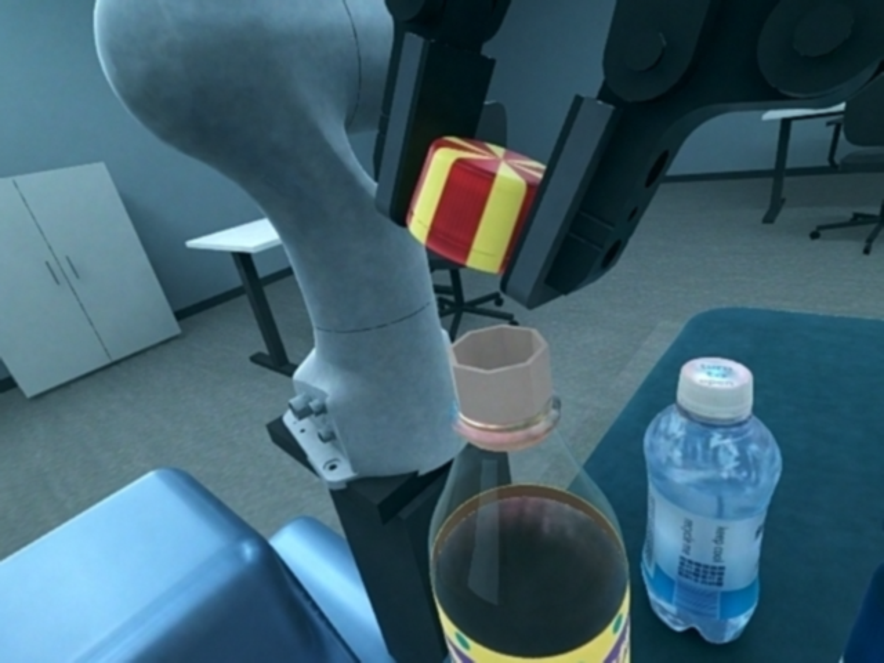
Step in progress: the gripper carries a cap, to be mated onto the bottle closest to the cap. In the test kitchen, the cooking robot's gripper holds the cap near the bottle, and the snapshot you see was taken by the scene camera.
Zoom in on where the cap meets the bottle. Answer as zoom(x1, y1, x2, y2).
zoom(300, 110, 690, 500)
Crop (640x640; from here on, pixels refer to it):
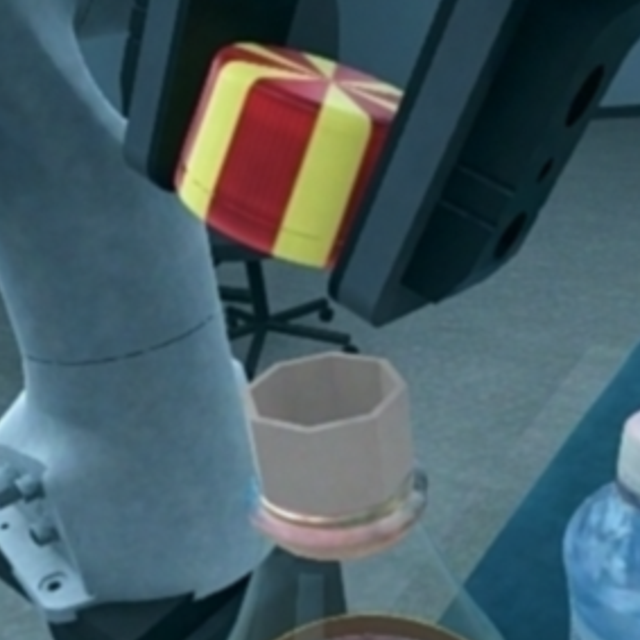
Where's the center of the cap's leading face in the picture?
(286, 211)
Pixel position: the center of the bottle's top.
(321, 388)
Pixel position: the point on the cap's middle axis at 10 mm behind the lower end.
(310, 142)
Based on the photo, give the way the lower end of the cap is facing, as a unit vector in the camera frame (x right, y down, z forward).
[-0.27, 0.80, 0.54]
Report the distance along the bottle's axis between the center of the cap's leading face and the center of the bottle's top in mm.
28.8 mm
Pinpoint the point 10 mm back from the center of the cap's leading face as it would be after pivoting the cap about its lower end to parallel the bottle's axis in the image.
(275, 137)
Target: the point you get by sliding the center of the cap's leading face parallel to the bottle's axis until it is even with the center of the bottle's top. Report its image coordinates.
(312, 394)
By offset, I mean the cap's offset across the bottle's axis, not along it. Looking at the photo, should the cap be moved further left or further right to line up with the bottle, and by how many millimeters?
Further right, 1.5 mm
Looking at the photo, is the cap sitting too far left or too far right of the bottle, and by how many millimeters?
Too far left, 1.5 mm
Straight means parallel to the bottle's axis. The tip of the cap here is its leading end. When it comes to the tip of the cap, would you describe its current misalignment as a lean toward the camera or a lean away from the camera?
Away
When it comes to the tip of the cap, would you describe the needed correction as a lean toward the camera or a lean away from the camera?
Toward
